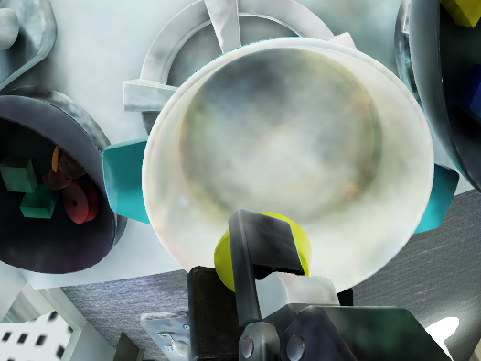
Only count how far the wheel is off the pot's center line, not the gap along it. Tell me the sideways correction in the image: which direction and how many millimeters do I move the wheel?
Right, 14 mm

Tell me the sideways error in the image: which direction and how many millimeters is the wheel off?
Left, 14 mm

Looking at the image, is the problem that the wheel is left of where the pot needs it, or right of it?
It's left of it.

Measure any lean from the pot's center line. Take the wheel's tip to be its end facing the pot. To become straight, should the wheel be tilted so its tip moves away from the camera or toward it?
It should be tilted so its tip moves toward the camera.

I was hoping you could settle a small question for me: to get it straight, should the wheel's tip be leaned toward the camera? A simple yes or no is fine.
Yes

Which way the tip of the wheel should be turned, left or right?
It should be turned to the left.

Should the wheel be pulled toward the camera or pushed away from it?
pulled

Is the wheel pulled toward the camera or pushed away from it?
pushed
